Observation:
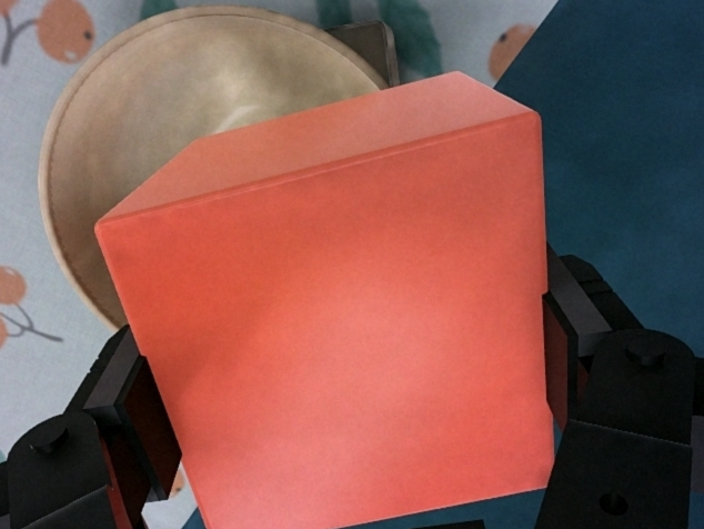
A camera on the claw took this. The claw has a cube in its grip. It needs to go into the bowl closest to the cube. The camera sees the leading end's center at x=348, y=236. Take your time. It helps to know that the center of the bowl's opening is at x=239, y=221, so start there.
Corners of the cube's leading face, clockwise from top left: x=187, y=119, x=461, y=71, x=485, y=335, x=258, y=370
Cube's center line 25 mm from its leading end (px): x=349, y=273
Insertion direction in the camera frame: [0.00, -0.42, 0.91]
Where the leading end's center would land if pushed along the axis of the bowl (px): x=349, y=224
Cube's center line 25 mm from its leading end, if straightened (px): x=347, y=274
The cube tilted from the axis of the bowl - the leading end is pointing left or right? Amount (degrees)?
Left, 1 degree
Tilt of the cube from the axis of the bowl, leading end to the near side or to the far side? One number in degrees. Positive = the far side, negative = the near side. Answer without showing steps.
1
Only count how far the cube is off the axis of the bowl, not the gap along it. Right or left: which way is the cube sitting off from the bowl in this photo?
right
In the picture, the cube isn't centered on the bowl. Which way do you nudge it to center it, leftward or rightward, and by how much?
Leftward, 31.4 mm
